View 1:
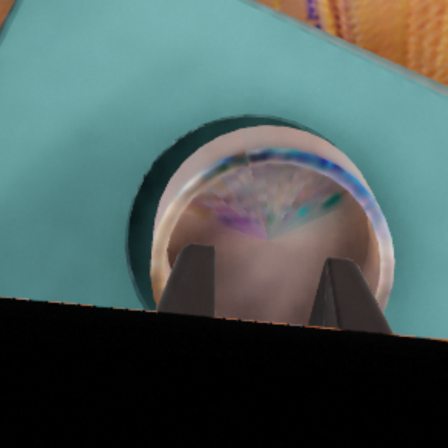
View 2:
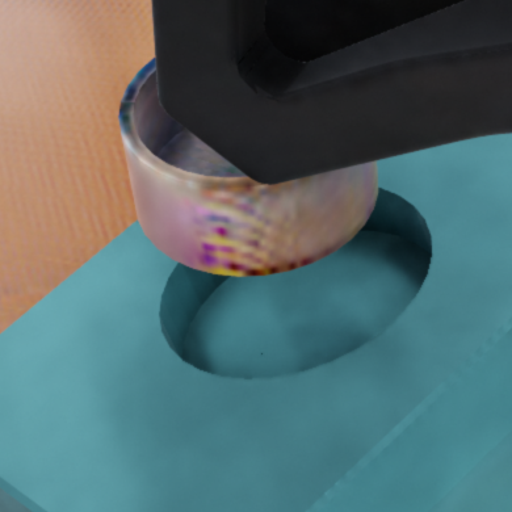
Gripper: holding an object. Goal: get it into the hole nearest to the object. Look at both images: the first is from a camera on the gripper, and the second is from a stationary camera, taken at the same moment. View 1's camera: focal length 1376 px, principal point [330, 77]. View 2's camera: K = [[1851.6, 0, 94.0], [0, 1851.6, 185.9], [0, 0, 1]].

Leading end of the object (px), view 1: [267, 236]
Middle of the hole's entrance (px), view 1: [252, 240]
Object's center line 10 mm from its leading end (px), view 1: [272, 261]
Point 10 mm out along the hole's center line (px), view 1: [255, 243]
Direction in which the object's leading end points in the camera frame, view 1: [-0.10, -0.17, 0.98]
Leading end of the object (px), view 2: [255, 190]
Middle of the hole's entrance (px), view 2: [292, 275]
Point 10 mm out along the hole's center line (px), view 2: [264, 209]
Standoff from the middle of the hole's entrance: 11.6 mm
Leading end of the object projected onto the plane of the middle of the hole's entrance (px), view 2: [288, 267]
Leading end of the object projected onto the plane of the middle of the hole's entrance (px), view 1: [262, 232]
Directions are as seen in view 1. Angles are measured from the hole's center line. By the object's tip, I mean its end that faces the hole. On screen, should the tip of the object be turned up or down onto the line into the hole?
down
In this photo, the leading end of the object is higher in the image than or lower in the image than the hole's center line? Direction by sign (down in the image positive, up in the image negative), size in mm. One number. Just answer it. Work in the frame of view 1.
-1.0
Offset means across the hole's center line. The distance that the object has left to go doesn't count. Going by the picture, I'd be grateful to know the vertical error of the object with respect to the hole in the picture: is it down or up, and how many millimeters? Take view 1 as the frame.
Up, 1.0 mm
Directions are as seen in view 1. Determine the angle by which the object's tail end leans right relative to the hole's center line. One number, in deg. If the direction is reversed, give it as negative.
0
